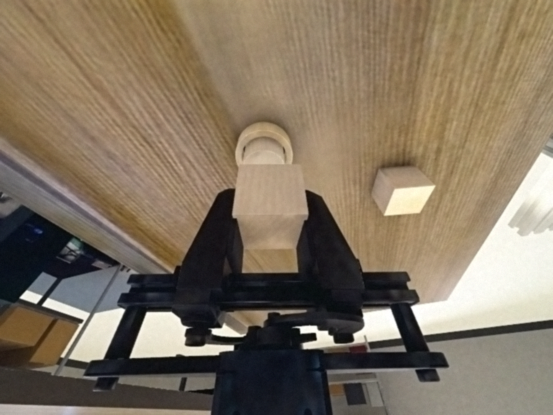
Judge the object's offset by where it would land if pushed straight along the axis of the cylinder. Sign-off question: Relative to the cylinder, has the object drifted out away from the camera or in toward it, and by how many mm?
In toward the camera, 9.9 mm
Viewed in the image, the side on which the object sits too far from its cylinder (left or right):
Right
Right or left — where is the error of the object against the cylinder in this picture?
Right
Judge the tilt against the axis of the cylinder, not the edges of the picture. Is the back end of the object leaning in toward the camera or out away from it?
away
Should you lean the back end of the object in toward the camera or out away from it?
toward
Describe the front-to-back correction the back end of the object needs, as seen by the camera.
Leaning toward the camera
